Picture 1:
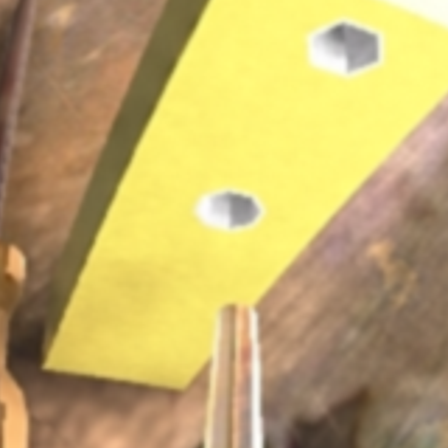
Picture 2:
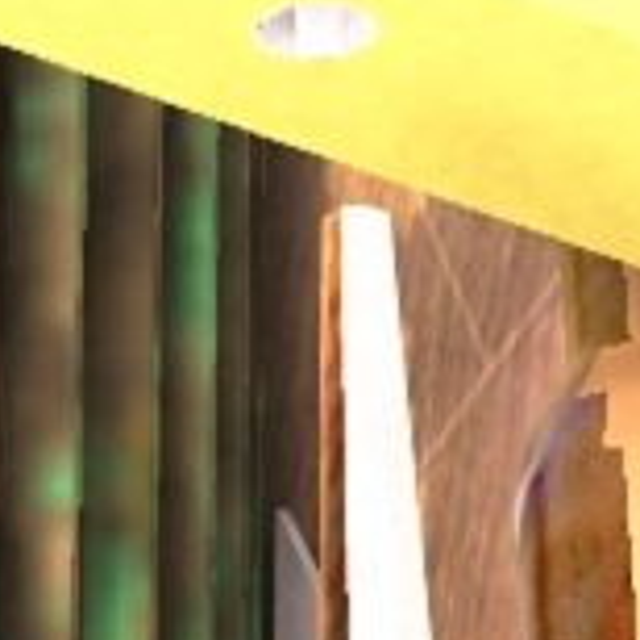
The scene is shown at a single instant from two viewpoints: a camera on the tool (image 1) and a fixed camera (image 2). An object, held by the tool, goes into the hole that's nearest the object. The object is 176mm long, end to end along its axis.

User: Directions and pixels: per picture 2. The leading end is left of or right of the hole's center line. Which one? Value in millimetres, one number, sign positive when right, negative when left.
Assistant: +2.9
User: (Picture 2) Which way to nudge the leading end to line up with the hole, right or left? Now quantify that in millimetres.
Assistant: 2.9 mm left
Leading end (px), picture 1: (236, 313)
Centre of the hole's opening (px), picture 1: (229, 210)
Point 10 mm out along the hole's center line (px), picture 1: (227, 260)
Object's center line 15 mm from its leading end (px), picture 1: (234, 400)
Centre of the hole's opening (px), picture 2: (314, 30)
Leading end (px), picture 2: (356, 220)
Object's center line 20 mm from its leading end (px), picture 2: (366, 441)
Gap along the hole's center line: 18.2 mm
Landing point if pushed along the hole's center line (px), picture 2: (348, 26)
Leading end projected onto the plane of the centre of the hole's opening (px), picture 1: (238, 220)
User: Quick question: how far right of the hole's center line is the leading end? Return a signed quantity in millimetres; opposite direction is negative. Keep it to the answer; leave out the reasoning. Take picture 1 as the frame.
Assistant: +1.5
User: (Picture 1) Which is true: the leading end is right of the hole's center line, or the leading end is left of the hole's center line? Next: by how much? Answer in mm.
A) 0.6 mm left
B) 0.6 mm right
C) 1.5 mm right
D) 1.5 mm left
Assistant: C
